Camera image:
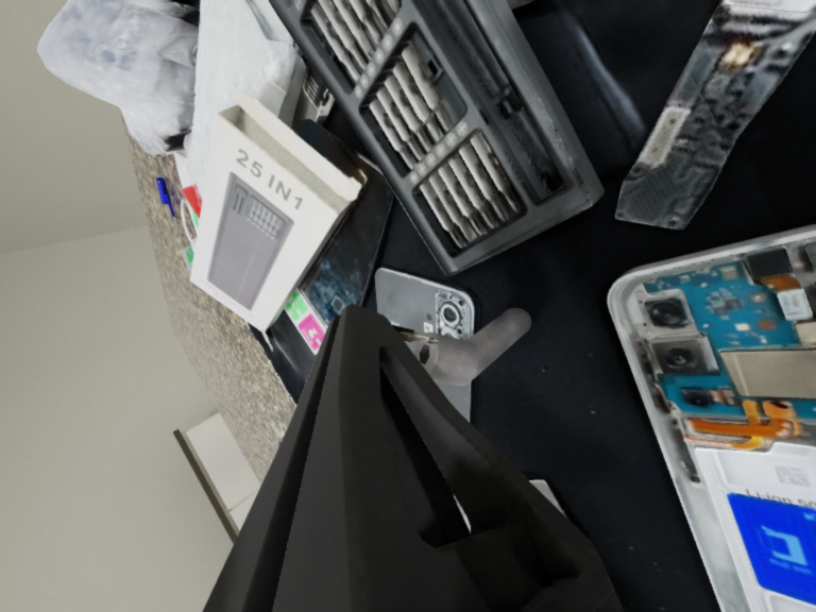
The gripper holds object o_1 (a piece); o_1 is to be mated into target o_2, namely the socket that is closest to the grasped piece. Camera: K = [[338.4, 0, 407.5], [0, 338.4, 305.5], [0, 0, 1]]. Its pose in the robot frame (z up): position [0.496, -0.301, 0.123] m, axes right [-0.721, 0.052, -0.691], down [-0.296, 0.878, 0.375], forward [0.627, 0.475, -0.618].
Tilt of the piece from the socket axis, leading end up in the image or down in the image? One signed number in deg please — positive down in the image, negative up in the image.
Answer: -1.0

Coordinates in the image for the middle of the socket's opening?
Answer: [424, 354]

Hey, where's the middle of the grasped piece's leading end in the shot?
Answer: [437, 341]

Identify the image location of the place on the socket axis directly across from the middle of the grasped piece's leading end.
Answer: [422, 353]

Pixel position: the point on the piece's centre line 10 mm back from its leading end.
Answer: [409, 335]

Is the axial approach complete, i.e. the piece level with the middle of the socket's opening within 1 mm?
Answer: yes

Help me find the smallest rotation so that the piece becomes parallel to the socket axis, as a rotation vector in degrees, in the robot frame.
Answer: [2, -3, -3]

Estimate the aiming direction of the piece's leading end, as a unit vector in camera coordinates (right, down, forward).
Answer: [0.91, 0.23, 0.33]

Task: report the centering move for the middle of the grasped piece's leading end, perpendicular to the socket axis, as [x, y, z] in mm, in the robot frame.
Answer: [6.0, 7.4, 0.8]

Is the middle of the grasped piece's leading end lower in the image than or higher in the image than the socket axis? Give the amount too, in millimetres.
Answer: higher, 5.2 mm

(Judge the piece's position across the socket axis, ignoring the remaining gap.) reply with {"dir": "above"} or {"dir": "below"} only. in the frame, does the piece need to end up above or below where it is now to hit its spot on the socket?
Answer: {"dir": "below"}

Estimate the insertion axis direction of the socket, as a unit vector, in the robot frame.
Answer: [-0.46, 0.46, -0.76]

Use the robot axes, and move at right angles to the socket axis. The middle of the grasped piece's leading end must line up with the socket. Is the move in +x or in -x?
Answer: +x

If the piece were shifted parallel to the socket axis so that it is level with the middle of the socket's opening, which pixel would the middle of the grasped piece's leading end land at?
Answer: [439, 342]

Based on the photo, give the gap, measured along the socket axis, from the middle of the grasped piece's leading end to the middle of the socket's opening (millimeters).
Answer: 0.7 mm

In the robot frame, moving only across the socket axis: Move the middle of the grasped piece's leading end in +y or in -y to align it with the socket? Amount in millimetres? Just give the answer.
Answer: +y, 7.4 mm

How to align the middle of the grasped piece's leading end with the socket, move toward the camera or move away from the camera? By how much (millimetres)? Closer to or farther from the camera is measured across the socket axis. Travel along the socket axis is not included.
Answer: away, 8.1 mm
